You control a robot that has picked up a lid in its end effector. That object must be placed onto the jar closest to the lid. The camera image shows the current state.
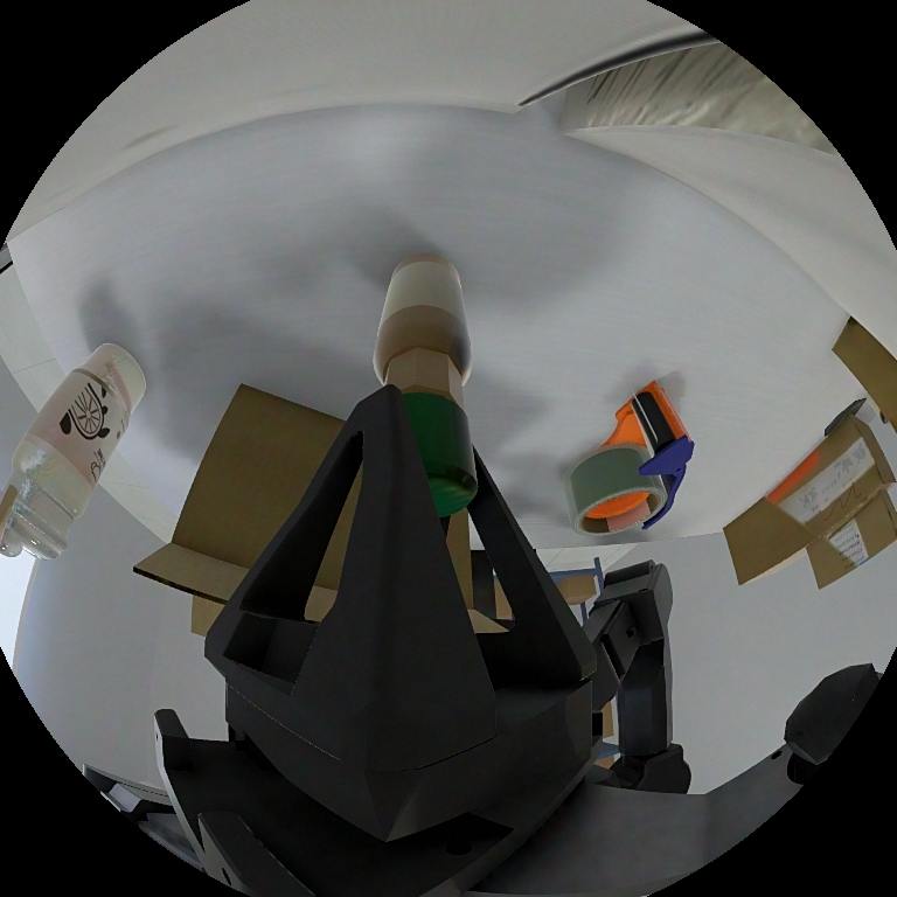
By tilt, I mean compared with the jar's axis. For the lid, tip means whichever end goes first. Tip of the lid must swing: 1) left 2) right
2
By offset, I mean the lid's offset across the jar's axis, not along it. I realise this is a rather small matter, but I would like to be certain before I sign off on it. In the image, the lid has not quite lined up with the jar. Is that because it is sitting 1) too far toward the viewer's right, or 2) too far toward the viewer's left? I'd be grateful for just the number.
2
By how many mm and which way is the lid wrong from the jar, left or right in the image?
1 mm left
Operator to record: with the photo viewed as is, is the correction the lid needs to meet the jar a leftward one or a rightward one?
Rightward
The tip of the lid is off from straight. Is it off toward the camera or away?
toward
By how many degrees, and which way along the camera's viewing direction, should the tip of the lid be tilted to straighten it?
4° away from the camera
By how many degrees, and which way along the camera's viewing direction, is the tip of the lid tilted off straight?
4° toward the camera
